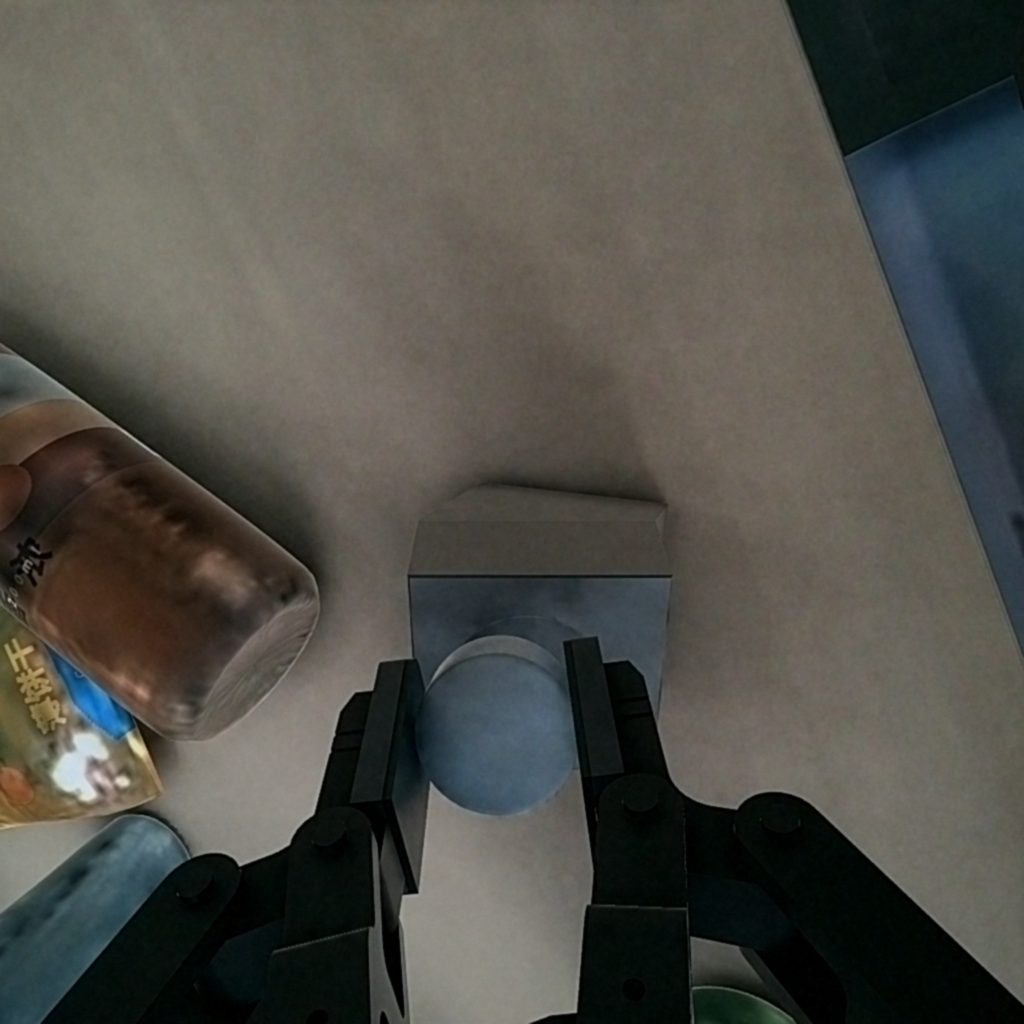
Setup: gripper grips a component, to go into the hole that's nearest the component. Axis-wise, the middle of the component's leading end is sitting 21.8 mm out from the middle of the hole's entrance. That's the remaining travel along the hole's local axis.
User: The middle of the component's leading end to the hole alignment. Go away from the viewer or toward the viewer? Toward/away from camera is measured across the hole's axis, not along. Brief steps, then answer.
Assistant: Leading end at (501, 708), hole at (526, 677)
Gap along the axis ≈ 21.8 mm
Pushed straight in, it lands at (502, 643)
Its miss has a component of 35.1 px toward the viewer
Scale that way ≈ 3.66 px/mm
Offset = 35.1 / 3.66 = 9.6 mm
Answer: away
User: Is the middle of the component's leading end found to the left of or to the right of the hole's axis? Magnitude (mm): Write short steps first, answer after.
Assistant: Leading end at (501, 708), hole at (526, 677)
Gap along the axis ≈ 21.8 mm
Pushed straight in, it lands at (502, 643)
Its miss has a component of 23.7 px to the left
Scale that way ≈ 4.49 px/mm
Offset = 23.7 / 4.49 = 5.3 mm
Answer: 5.3 mm left
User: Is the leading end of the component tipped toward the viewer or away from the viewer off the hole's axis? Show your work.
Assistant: If it were straight, the component would be seen about 40° from end-on
It's seen about 17° from end-on
Its tail end leans 40 - 17 = 23° toward the viewer, so its leading end points away from the viewer
Answer: away
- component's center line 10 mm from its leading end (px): (498, 723)
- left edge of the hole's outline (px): (452, 678)
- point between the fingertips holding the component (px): (496, 707)
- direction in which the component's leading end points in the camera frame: [0.04, -0.06, 1.00]
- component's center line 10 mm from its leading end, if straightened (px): (501, 743)
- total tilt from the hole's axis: 23°
